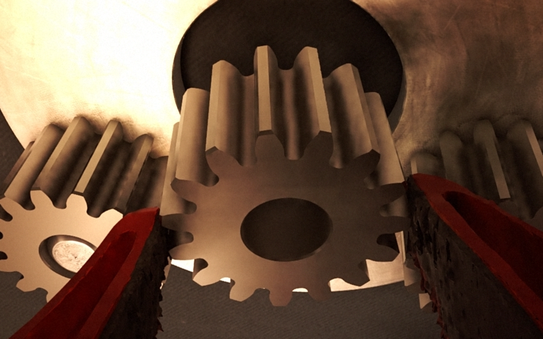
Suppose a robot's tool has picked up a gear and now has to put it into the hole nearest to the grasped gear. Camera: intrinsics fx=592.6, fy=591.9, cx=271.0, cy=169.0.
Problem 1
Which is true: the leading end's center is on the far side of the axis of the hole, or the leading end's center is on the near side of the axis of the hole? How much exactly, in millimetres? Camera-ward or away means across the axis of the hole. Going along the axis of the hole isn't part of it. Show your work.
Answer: Leading end at (280, 137), hole at (287, 95)
Gap along the axis ≈ 14.7 mm
Pushed straight in, it lands at (286, 97)
Its miss has a component of 2.1 px to the far side
Scale that way ≈ 3.82 px/mm
Offset = 2.1 / 3.82 = 0.5 mm
=> 0.5 mm to the far side

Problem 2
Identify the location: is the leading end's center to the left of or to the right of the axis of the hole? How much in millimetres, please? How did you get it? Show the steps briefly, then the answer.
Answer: Leading end at (280, 137), hole at (287, 95)
Gap along the axis ≈ 14.7 mm
Pushed straight in, it lands at (286, 97)
Its miss has a component of 0.5 px left
Scale that way ≈ 4.57 px/mm
Offset = 0.5 / 4.57 = 0.1 mm
=> 0.1 mm left

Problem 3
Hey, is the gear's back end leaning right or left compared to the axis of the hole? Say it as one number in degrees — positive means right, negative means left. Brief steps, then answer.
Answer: Leading end at (280, 137)
20 mm back along its center line: (285, 207)
If it were straight, that would be at (270, 207)
The difference has a component of 14.9 px right
At about 5.71 px/mm, that's 14.9 / 5.71 = 2.6 mm
Its back end leans asin(2.6 / 20) = 7° that way, so its leading end points left
=> 7
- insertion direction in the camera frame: [0.10, -0.65, 0.75]
